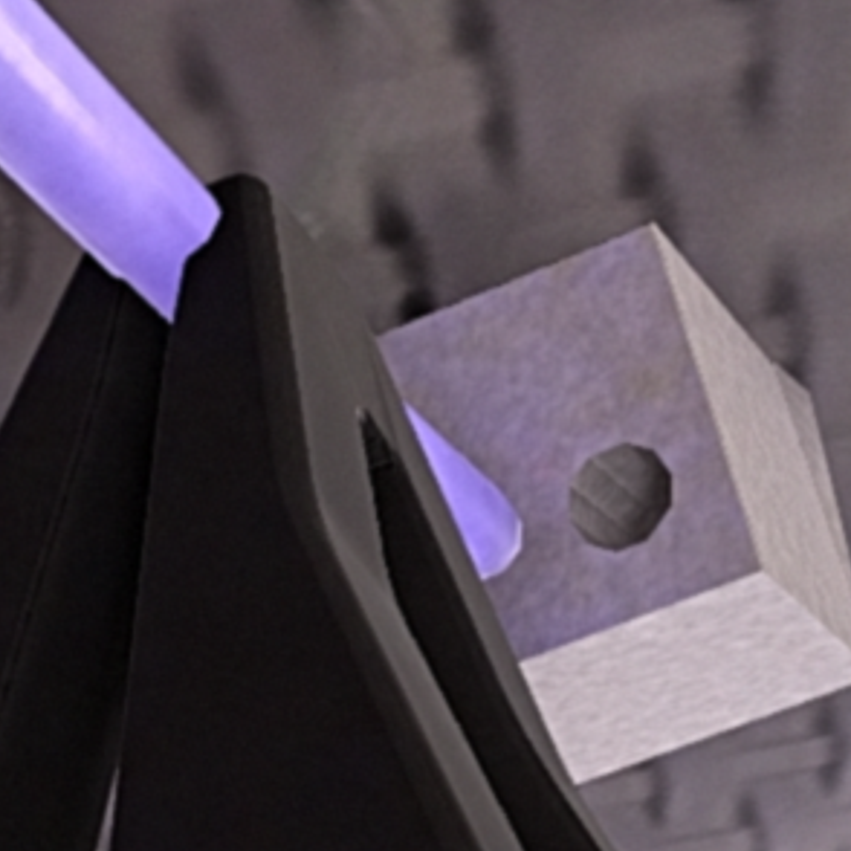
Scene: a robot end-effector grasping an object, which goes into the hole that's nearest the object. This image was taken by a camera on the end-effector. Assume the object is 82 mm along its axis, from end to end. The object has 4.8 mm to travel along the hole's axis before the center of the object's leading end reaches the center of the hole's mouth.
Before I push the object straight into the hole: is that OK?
Not yet. Swing the object's tail end 6 degrees down in the image, pivoting on its leading end. Move the object 8.5 mm right and 4.0 mm up in the image. Then guide it straight in.
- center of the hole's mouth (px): (620, 496)
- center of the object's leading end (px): (486, 544)
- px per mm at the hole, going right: 13.2
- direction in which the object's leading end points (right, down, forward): [0.33, 0.42, 0.84]
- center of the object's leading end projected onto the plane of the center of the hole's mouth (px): (509, 560)
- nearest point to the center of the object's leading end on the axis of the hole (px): (599, 479)
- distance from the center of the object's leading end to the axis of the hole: 9.4 mm
